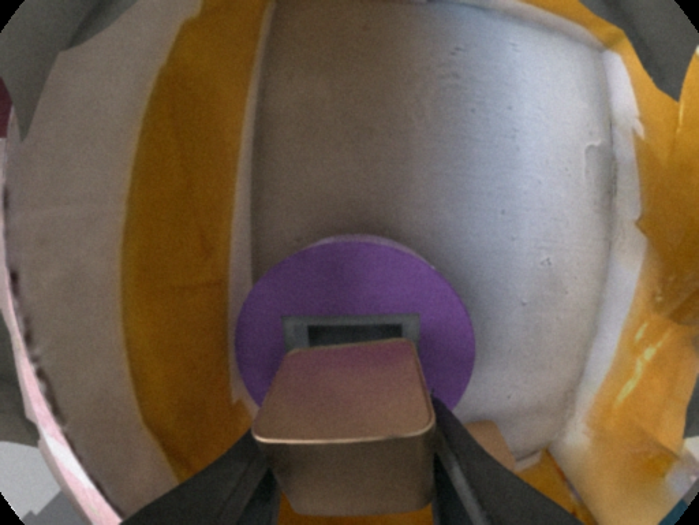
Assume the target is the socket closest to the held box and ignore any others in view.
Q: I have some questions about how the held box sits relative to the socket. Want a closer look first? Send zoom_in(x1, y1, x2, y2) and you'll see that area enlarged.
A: zoom_in(240, 280, 470, 510)
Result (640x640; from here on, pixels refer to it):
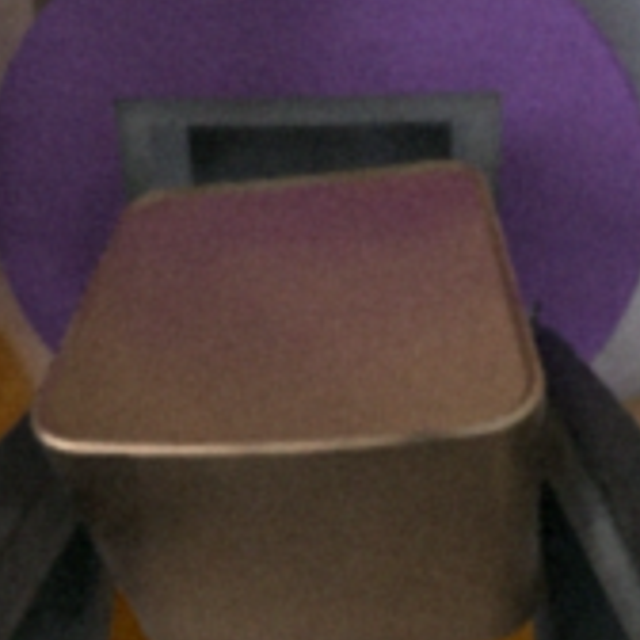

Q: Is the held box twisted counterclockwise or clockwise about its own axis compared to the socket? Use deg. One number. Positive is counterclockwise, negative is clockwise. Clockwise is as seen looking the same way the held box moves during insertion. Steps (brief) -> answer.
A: Across its leading end, its midline runs from (177, 303) to (472, 275)
Matched to the socket, that would run from (174, 292) to (472, 287)
So it's rolled about 6° counterclockwise
So: 6

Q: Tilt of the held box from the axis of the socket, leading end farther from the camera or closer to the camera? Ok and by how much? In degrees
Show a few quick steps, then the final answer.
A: Leading end at (322, 293)
30 mm back along its center line: (313, 454)
If it were straight, that would be at (307, 442)
The difference has a component of 11.8 px farther from the camera
At about 6.03 px/mm, that's 11.8 / 6.03 = 2.0 mm
Its rear end leans asin(2.0 / 30) = 4° that way, so its leading end points closer to the camera
So: Closer, 4°

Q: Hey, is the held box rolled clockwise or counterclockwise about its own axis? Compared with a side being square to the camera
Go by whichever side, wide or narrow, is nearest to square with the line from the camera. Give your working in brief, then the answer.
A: Across its leading end, its midline runs from (177, 303) to (472, 275)
Square to the camera, that would run from (173, 282) to (471, 296)
So it's rolled about 10° counterclockwise
So: Counterclockwise

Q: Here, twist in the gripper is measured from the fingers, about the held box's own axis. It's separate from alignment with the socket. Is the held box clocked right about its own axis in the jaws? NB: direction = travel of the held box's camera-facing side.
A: No

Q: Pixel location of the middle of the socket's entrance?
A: (311, 246)

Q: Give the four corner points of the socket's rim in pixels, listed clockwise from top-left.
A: (145, 125), (470, 119), (462, 346), (175, 345)

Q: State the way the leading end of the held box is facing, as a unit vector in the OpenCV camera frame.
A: [0.05, -0.24, 0.97]

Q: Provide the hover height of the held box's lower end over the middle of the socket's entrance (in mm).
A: 12.2 mm

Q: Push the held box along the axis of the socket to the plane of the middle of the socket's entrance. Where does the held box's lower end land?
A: (326, 249)

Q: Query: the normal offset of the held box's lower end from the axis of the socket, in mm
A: 2.3 mm
